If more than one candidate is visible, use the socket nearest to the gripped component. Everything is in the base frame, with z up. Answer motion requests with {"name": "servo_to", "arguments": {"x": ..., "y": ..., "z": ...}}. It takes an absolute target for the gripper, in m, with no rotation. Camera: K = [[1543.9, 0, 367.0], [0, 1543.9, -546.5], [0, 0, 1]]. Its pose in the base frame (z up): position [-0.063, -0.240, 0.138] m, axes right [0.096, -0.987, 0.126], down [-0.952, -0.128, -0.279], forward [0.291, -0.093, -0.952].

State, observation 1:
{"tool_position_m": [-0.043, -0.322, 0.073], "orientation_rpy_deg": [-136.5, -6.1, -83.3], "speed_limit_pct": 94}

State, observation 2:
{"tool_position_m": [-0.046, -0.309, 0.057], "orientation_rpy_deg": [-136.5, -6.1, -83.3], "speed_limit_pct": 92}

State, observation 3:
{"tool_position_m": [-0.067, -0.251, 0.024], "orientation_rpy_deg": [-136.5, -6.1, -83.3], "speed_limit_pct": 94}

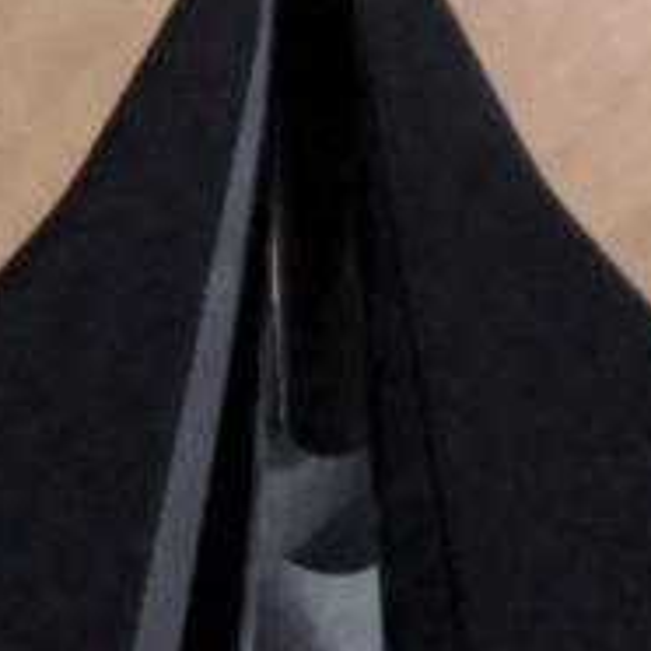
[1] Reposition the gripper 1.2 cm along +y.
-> {"name": "servo_to", "arguments": {"x": -0.067, "y": -0.239, "z": 0.024}}

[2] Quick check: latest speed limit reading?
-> 94%

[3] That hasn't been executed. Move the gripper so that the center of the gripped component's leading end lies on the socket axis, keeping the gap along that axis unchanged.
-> {"name": "servo_to", "arguments": {"x": -0.069, "y": -0.251, "z": 0.028}}
